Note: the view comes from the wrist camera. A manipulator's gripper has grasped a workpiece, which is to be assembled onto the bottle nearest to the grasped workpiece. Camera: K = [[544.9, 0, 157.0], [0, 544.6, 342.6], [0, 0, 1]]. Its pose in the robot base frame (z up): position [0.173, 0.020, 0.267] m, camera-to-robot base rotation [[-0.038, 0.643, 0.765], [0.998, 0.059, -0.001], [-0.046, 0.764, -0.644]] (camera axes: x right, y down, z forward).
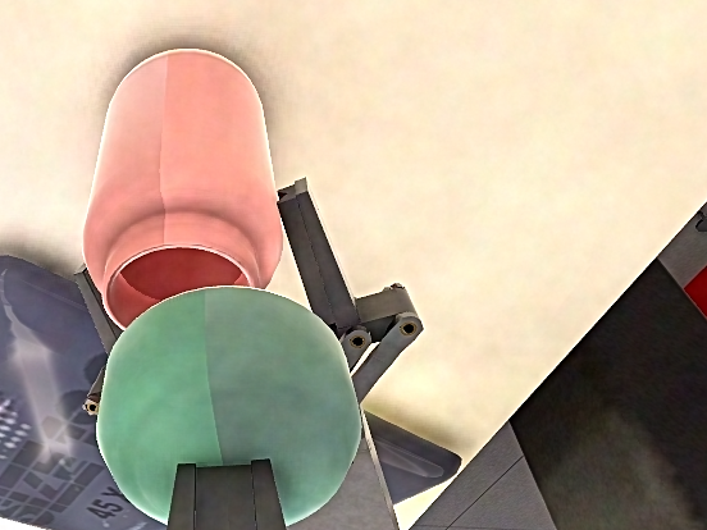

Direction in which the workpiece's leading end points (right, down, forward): [0.08, -0.57, 0.82]
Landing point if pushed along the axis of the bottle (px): (220, 296)
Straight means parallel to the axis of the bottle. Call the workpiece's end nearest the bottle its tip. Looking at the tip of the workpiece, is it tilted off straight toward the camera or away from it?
Away
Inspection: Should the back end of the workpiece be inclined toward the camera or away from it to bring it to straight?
The back end should be inclined 15° away from the camera.
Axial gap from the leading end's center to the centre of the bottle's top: 38 mm
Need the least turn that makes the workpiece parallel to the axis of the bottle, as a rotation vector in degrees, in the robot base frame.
[-2, 15, 0]
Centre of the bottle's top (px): (180, 299)
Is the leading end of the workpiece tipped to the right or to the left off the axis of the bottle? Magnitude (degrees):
Right, 1°
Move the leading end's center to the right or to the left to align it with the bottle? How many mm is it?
Left, 14 mm
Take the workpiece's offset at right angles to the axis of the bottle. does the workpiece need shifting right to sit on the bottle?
no
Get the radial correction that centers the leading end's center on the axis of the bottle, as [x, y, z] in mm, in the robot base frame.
[2.7, -14.1, 0.0]
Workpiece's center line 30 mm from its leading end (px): (225, 452)
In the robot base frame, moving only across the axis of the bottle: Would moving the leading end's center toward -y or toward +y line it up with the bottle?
-y
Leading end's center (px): (223, 382)
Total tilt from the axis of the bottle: 15°
